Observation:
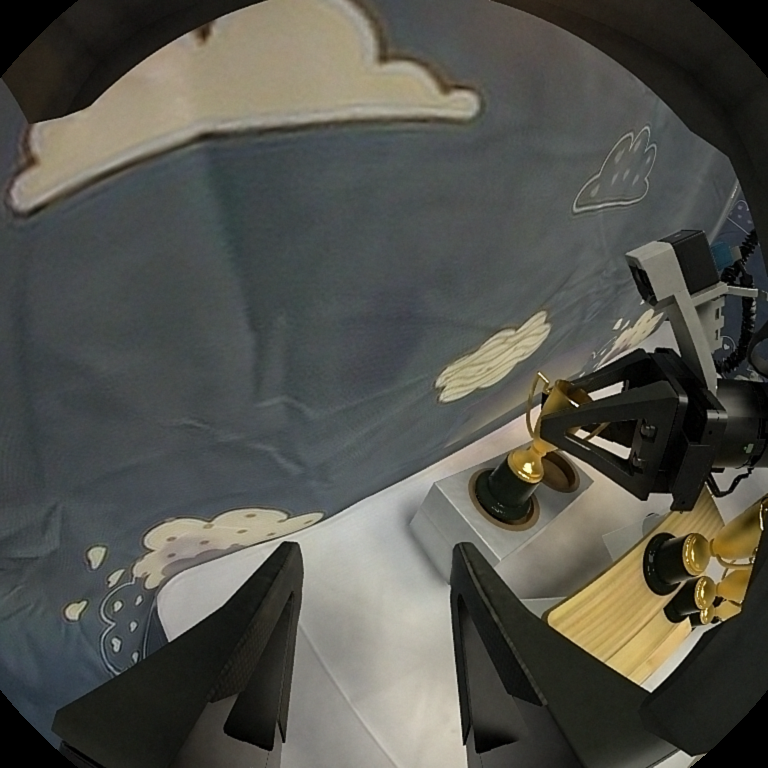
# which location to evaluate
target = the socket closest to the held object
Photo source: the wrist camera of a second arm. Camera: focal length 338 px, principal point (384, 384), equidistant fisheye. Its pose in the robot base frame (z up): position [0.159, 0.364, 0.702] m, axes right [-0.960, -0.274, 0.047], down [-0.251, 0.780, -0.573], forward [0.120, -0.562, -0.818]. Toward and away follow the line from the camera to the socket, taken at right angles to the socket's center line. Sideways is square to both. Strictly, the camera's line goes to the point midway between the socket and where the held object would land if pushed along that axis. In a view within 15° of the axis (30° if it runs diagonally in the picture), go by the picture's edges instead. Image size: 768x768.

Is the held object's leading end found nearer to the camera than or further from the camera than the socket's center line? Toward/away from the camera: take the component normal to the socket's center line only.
nearer
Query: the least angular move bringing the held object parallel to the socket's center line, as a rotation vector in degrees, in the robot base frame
[1, 2, 1]
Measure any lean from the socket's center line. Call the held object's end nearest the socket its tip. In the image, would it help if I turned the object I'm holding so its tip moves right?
Yes
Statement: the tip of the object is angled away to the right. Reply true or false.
false
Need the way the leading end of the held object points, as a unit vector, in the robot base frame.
[0.14, 0.40, -0.91]
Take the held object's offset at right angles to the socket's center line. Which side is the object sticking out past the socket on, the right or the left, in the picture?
left
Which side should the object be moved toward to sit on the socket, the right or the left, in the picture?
right
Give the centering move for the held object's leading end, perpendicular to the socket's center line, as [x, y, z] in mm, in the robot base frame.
[-4.0, -1.0, -0.9]
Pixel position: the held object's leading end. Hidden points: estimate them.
(502, 494)
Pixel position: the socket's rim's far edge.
(517, 481)
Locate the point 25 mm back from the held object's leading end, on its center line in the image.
(520, 472)
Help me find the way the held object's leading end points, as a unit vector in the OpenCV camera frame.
[-0.29, 0.80, 0.53]
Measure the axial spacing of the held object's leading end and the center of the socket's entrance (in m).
0.0034 m
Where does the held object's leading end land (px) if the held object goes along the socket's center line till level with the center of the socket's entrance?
(500, 497)
